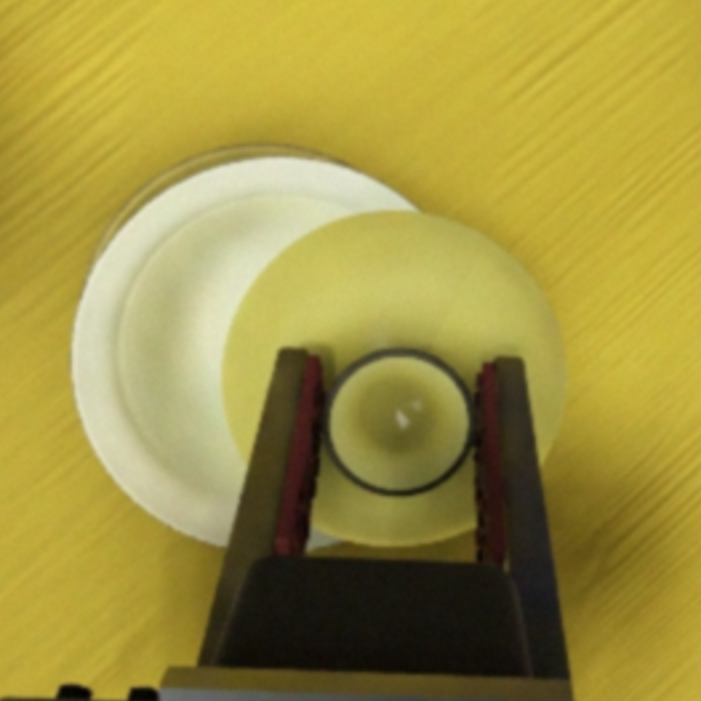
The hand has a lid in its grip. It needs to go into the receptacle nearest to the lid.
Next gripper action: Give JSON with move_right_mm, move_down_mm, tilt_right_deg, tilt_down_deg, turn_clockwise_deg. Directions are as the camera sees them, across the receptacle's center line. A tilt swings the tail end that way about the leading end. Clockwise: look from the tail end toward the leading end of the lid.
{"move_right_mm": -21.8, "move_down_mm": -3.6, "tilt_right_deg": 12, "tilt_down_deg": 1, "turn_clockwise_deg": 0}
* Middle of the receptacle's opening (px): (290, 364)
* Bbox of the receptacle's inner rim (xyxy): [80, 165, 474, 543]
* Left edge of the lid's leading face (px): (222, 387)
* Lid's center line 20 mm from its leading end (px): (397, 408)
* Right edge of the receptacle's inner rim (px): (476, 353)
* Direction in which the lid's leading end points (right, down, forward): [-0.05, -0.20, 0.98]

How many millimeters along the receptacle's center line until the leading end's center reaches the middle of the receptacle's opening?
Unclear from nearly end-on: roughly 7 to 26 mm. A side view would help.
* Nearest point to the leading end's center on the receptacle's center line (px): (294, 374)
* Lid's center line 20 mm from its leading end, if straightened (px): (418, 409)
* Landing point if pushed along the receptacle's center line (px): (386, 373)
